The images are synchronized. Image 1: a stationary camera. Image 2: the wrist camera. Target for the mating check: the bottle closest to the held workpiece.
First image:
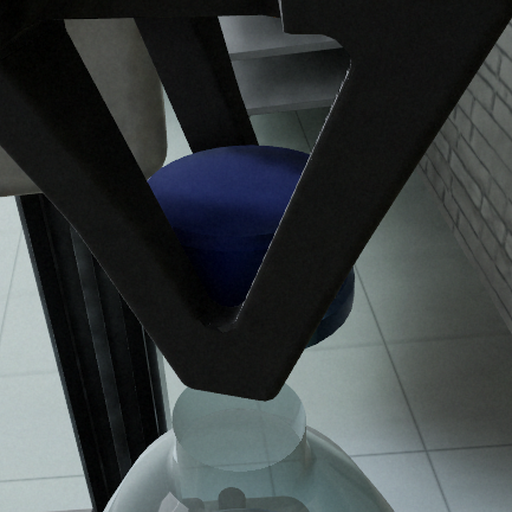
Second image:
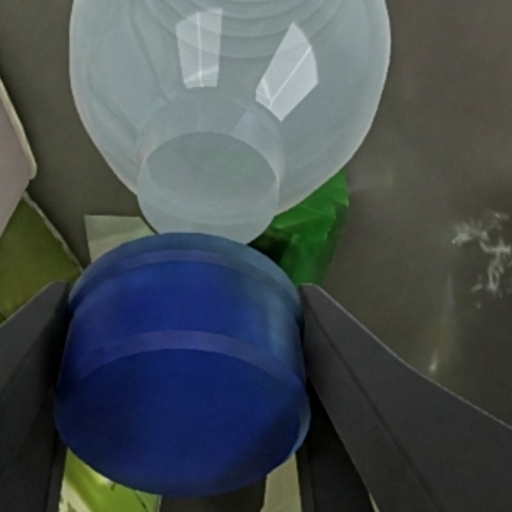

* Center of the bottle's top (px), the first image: [238, 416]
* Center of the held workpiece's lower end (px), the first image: [244, 291]
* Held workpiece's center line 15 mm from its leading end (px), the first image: [241, 214]
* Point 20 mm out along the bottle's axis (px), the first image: [233, 342]
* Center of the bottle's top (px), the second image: [207, 194]
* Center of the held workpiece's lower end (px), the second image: [184, 328]
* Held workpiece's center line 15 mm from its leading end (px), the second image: [182, 403]
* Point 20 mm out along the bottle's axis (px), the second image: [197, 262]
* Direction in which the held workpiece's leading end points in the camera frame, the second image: [0.03, -0.43, 0.90]
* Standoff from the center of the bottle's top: 32.8 mm
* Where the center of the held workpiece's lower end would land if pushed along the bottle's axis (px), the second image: [203, 206]
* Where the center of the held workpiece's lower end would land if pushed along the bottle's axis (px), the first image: [250, 421]
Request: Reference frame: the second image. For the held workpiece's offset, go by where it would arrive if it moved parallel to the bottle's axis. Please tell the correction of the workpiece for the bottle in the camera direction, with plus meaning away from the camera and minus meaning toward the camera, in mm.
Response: -2.6 mm
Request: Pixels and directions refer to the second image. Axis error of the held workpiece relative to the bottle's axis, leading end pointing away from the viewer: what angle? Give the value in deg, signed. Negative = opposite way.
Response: 1
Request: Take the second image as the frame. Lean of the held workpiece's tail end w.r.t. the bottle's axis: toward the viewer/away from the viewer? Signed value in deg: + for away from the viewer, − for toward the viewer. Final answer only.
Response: -1
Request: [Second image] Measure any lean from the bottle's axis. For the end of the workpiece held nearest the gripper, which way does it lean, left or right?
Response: right
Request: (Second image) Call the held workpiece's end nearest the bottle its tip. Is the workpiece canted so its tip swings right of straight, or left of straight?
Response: Left
